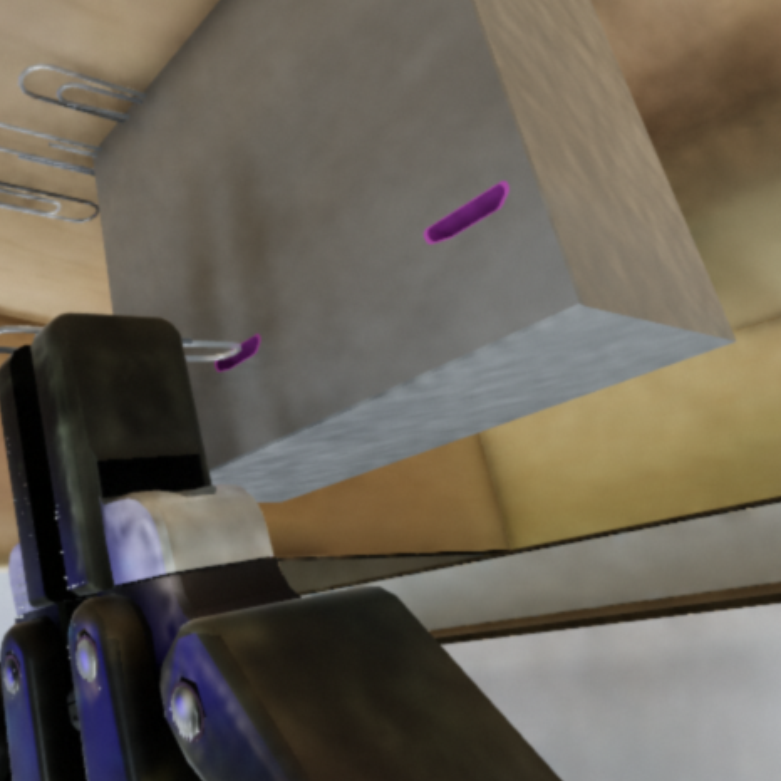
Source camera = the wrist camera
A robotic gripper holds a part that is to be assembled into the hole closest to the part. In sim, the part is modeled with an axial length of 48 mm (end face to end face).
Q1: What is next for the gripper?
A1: Swing the part's tail end 3 degrees up in the image, pivoting on its leading end. Then push it straight in.

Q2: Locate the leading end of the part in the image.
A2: (235, 353)

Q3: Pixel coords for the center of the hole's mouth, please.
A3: (237, 355)

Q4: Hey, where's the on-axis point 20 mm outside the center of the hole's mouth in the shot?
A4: (141, 344)

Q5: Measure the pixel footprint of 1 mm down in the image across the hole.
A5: 5.7

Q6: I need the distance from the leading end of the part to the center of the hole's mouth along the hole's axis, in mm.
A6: 0.8 mm

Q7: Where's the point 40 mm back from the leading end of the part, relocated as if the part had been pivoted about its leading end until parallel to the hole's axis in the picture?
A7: (22, 328)

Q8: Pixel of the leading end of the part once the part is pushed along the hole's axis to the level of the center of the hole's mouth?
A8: (239, 353)
